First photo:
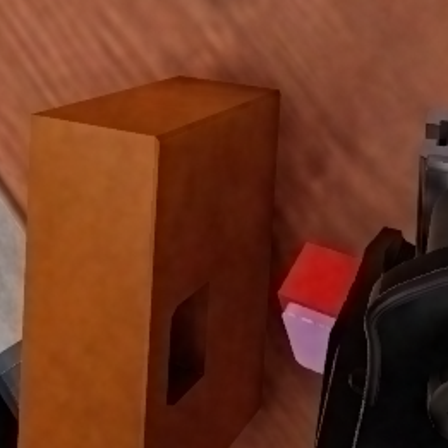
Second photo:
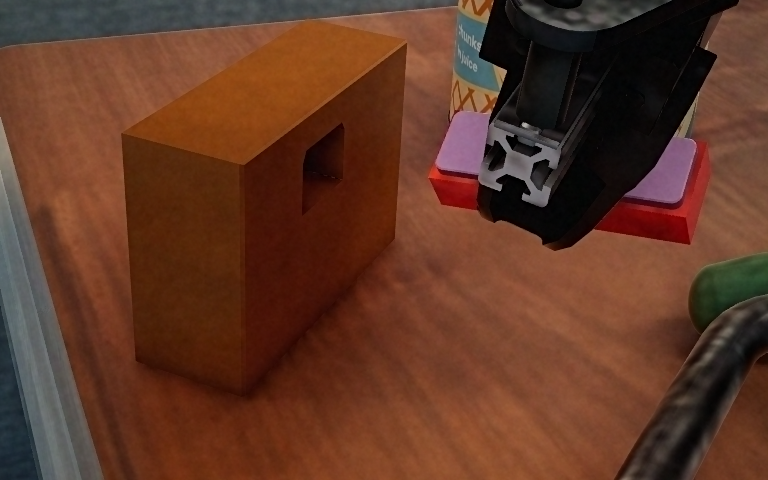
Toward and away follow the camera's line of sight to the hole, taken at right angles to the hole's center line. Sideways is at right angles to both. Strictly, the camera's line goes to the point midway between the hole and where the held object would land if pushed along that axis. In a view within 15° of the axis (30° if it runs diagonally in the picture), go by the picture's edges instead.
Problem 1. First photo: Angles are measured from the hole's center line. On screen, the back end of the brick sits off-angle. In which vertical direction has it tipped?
Down
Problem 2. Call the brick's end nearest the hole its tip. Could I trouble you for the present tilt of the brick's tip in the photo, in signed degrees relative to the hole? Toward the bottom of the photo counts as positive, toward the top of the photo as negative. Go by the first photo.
-5°
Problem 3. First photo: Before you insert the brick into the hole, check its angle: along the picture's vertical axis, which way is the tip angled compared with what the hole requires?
Up
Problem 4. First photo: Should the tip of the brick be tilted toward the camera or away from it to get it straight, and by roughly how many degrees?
Toward the camera, 5°
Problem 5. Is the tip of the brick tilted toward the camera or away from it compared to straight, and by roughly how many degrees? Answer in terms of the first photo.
Away from the camera, 5°
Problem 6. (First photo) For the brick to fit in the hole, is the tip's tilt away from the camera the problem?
Yes
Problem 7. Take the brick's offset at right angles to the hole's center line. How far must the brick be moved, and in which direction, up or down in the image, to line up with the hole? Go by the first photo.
10.1 mm down
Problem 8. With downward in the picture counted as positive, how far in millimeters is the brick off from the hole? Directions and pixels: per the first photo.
-10.1 mm
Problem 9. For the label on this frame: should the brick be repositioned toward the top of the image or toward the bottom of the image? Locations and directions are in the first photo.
Bottom
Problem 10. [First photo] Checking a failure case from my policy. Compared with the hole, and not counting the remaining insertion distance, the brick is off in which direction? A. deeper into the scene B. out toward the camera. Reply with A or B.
B
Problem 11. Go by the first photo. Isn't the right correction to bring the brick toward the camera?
No
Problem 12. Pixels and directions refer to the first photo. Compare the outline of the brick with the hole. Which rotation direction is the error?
Counterclockwise
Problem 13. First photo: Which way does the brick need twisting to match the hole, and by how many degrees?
Clockwise, 33°
